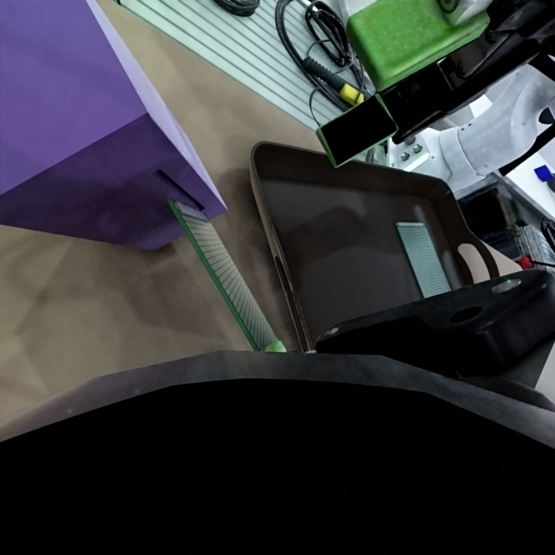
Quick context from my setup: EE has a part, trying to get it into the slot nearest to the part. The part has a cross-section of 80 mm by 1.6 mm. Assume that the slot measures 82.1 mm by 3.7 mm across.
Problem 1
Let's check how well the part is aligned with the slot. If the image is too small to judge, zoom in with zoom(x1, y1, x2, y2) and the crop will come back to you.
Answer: zoom(40, 100, 380, 440)
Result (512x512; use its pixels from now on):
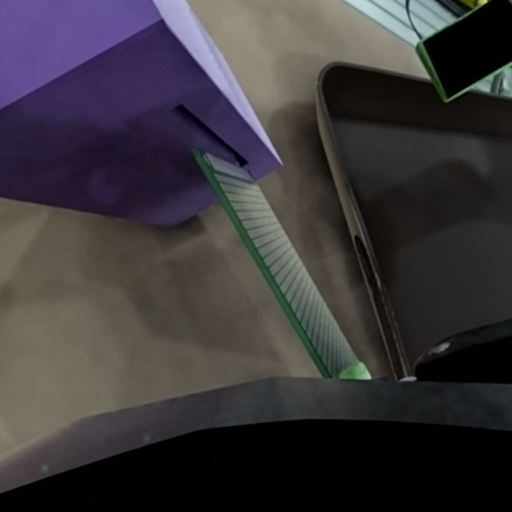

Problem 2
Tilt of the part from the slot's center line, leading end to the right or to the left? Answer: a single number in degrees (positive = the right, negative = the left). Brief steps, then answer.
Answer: Leading end at (226, 162)
50 mm back along its center line: (310, 306)
If it were straight, that would be at (308, 309)
The difference has a component of 2.8 px to the right
At about 3.32 px/mm, that's 2.8 / 3.32 = 0.8 mm
Its tail end leans asin(0.8 / 50) = 1° that way, so its leading end points to the left
Final answer: -1

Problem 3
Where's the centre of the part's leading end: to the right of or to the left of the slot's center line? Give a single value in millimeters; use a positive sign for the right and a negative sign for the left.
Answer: -0.5

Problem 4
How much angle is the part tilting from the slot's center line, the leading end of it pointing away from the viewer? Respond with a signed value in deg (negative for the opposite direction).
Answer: -6

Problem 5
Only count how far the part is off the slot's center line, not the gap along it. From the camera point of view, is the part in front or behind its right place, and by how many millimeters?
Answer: In front, 6.1 mm

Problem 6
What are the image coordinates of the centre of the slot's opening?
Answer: (218, 143)

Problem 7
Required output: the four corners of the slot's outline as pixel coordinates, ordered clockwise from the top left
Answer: (167, 111), (181, 103), (249, 163), (240, 167)

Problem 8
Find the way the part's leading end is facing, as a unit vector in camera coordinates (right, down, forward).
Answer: [-0.49, -0.87, -0.11]

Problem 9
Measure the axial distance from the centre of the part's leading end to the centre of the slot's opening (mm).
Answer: 8.1 mm

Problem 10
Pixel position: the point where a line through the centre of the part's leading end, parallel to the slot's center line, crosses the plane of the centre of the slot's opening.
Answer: (213, 138)
